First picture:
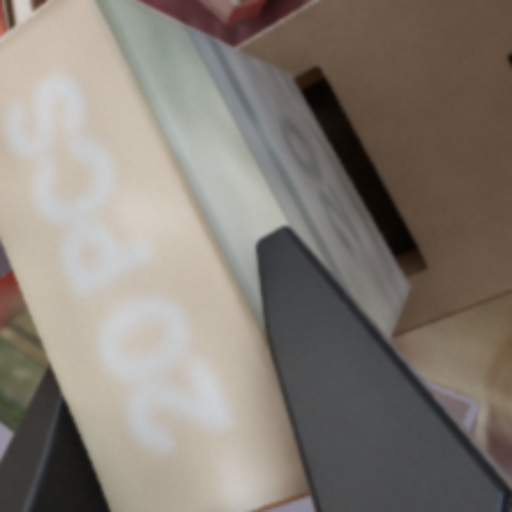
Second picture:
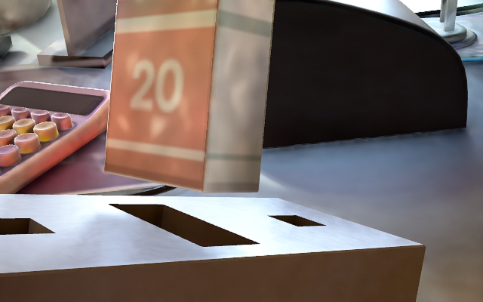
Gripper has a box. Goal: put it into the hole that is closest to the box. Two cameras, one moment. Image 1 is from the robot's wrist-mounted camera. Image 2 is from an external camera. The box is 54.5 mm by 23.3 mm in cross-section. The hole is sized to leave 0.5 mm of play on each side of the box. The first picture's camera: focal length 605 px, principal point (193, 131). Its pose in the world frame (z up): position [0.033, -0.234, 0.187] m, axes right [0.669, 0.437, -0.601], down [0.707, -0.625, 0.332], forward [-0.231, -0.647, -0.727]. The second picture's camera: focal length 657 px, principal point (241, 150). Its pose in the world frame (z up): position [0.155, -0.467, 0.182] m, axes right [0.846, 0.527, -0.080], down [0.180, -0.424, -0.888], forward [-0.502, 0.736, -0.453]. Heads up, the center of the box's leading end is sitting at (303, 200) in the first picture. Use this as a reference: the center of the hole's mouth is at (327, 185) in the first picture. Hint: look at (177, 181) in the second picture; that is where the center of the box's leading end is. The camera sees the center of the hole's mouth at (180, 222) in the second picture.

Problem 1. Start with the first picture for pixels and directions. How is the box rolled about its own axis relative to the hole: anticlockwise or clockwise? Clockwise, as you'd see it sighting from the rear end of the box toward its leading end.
Anticlockwise

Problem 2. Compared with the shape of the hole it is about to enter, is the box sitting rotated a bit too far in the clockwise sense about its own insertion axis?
No

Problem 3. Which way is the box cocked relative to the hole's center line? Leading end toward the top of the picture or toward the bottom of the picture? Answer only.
Down

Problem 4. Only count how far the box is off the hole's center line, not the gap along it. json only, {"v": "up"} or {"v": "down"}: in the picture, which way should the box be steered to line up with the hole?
{"v": "up"}

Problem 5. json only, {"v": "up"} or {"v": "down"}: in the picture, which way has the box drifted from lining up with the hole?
{"v": "down"}

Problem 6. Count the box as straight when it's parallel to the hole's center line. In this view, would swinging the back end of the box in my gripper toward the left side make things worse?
Yes

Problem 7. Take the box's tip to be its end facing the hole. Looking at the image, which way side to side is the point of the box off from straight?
Right

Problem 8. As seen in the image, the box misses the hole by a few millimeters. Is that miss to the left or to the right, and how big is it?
To the left, 3 mm

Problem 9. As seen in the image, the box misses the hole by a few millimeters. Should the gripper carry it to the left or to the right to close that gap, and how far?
To the right, 3 mm
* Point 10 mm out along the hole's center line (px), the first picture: (321, 190)
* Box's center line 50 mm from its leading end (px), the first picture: (226, 220)
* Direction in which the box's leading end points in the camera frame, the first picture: [0.40, 0.04, 0.91]
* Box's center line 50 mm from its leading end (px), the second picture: (189, 31)
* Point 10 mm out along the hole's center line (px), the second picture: (184, 193)
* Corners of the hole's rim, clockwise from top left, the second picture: (107, 203), (162, 204), (261, 244), (202, 247)
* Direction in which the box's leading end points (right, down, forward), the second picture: [-0.09, 1.00, 0.04]
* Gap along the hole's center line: 14 mm
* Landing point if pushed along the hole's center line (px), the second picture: (170, 223)
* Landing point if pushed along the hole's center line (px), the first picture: (313, 192)

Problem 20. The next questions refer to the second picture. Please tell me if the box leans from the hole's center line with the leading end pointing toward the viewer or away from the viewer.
Toward

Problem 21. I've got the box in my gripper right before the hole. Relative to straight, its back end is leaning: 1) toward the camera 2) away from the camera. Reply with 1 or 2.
2

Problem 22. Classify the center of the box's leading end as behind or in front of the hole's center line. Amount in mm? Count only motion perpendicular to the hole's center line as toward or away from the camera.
In front, 2 mm

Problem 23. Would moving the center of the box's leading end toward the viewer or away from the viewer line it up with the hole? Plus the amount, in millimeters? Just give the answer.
Away, 2 mm
